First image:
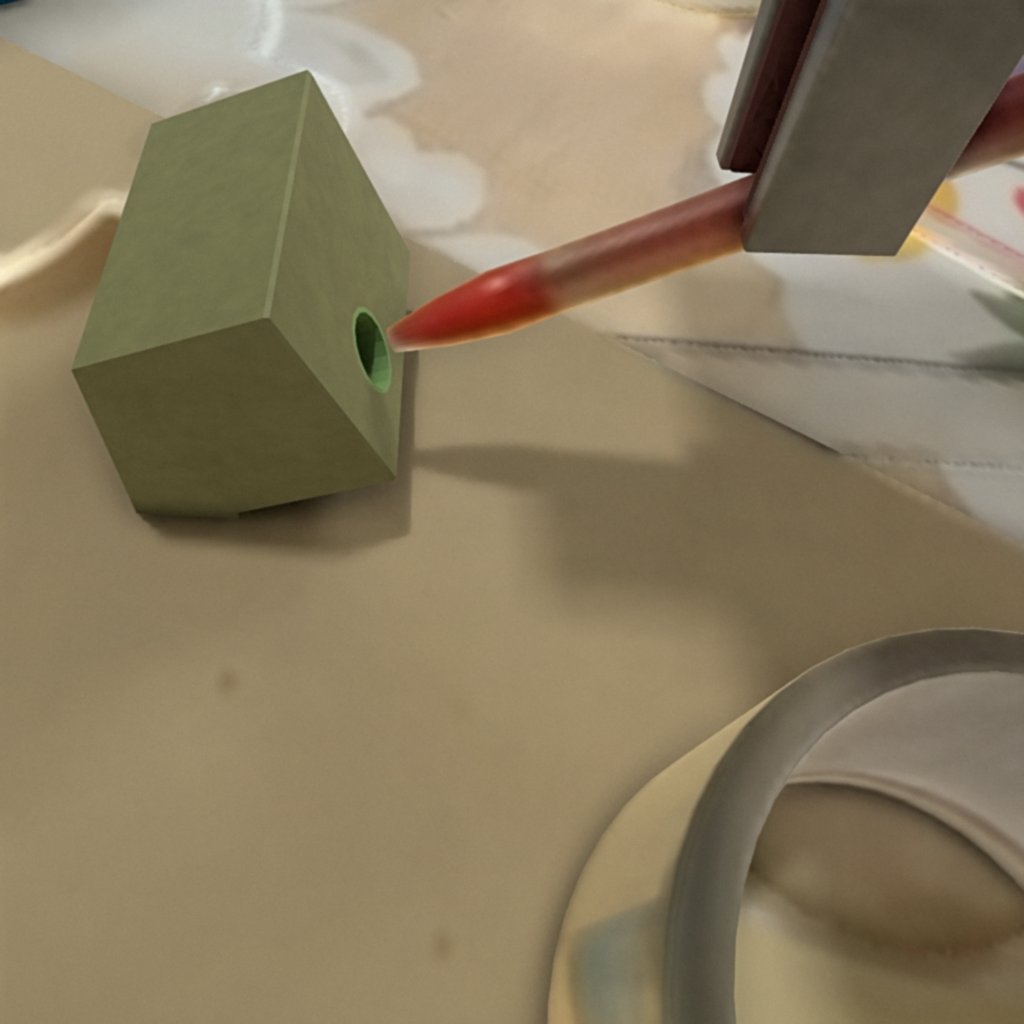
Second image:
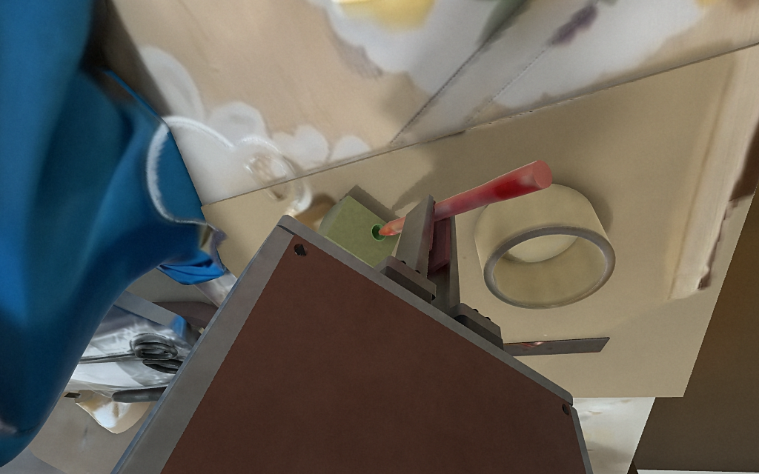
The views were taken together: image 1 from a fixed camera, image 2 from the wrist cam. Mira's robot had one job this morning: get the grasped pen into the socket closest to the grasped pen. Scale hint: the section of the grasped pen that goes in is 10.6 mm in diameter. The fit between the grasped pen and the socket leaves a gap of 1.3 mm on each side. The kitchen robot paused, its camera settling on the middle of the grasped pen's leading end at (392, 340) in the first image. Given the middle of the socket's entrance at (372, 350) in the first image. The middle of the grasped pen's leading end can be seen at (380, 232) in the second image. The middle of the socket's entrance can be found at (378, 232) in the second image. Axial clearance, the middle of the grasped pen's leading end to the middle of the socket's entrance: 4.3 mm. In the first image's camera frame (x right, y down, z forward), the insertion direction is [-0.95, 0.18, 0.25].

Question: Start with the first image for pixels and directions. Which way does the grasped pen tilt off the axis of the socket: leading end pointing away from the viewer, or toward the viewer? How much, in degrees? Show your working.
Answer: If it were straight, the grasped pen would be seen about 70° from end-on
It's seen about 68° from end-on
Its rear end leans 70 - 68 = 2° toward the viewer, so its leading end points away from the viewer
So: away, 2°
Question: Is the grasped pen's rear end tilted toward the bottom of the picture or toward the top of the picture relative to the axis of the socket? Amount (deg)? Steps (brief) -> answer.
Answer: Leading end at (392, 340)
50 mm back along its center line: (679, 237)
If it were straight, that would be at (687, 266)
The difference has a component of 30.1 px toward the top of the picture
At about 6.69 px/mm, that's 30.1 / 6.69 = 4.5 mm
Its rear end leans asin(4.5 / 50) = 5° that way, so its leading end points toward the bottom of the picture
So: up, 5°
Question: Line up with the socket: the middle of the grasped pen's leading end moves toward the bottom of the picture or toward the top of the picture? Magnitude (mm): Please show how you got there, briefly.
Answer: Leading end at (392, 340), socket at (372, 350)
Gap along the axis ≈ 4.3 mm
Pushed straight in, it lands at (370, 345)
Its miss has a component of 4.9 px toward the top of the picture
Scale that way ≈ 5.96 px/mm
Offset = 4.9 / 5.96 = 0.8 mm
So: down, 0.8 mm
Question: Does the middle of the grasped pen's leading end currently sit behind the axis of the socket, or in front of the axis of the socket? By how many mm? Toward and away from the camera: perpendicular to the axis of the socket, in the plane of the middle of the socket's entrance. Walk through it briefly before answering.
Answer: The first image: leading end at (392, 340), socket at (372, 350)
The second image: leading end at (380, 232), socket at (378, 232)
Let g be the gap along the axis, d the offset away from the first image's camera, and s the offset downward in the first image
s ≈ -0.8 mm
In the first image it looks 3.7 mm out along the axis: 0.93 g + 0.36 d = 3.7
In the second image it looks 0.6 mm across the axis (down is positive): -0.99 d + 0.14 s = 0.6
Solving: g = 4.3 mm, d = -0.7 mm
So: in front, 0.7 mm
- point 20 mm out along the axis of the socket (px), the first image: (482, 323)
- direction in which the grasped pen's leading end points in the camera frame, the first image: [-0.92, 0.25, 0.31]
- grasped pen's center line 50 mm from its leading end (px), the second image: (413, 220)
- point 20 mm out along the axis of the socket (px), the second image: (391, 227)
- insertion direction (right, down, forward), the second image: [-0.50, 0.20, 0.84]
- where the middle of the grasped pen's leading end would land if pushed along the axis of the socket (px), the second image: (378, 233)
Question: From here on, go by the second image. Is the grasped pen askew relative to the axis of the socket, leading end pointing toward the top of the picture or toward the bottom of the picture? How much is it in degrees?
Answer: up, 1°
